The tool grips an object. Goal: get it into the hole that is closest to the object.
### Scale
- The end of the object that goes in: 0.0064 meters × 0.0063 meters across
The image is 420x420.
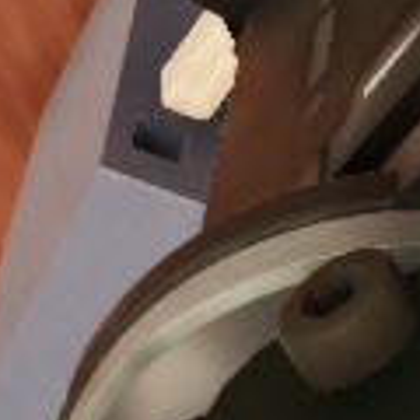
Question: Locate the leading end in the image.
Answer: x=182, y=98

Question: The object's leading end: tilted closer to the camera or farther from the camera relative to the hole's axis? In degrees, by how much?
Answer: 1 degree farther

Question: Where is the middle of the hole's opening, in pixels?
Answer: x=163, y=138

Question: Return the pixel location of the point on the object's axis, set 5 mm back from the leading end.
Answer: x=203, y=69

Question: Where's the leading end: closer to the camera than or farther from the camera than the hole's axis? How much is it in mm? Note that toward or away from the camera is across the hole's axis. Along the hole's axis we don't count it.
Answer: 4.3 mm farther

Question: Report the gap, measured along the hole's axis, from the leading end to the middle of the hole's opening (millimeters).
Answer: 3.1

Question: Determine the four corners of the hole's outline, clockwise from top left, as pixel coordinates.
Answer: x=139, y=109, x=193, y=130, x=187, y=167, x=132, y=146

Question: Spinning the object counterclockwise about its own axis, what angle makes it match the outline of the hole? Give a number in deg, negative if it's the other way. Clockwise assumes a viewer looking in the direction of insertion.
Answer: -8

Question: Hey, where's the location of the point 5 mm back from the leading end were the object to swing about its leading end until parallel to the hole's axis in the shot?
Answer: x=199, y=66

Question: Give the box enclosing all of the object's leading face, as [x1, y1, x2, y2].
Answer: [159, 73, 205, 124]

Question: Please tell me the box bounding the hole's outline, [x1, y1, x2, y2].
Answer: [132, 109, 193, 167]

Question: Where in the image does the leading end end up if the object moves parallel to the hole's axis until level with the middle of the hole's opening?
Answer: x=171, y=118
